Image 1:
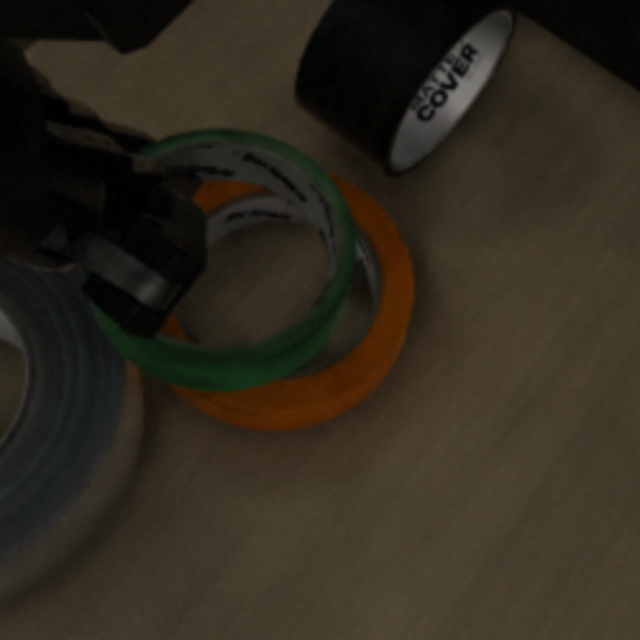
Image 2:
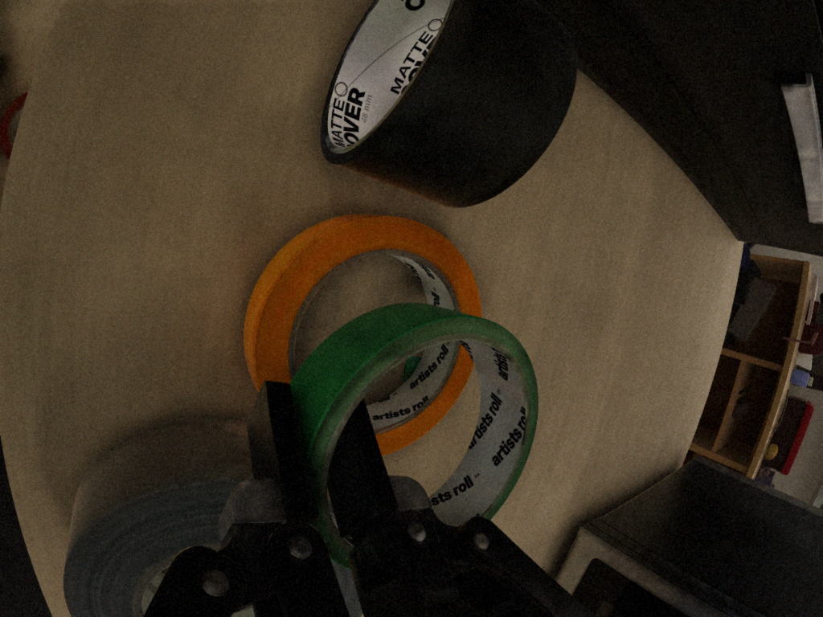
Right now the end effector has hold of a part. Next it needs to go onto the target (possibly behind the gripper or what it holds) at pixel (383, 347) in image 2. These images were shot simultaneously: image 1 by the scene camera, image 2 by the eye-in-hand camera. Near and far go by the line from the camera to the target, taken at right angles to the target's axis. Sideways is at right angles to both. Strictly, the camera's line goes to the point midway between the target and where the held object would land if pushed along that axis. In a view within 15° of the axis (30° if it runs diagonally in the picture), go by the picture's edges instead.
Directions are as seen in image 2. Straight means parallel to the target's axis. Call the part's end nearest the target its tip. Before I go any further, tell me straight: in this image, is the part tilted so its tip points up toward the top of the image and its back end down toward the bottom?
No
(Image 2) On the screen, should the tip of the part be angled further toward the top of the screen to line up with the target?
Yes
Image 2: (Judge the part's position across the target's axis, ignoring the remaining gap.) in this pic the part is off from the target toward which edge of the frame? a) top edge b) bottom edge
b
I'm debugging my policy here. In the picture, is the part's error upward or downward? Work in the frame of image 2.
Downward
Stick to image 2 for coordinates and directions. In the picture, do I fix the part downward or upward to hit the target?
Fix it upward in the picture.
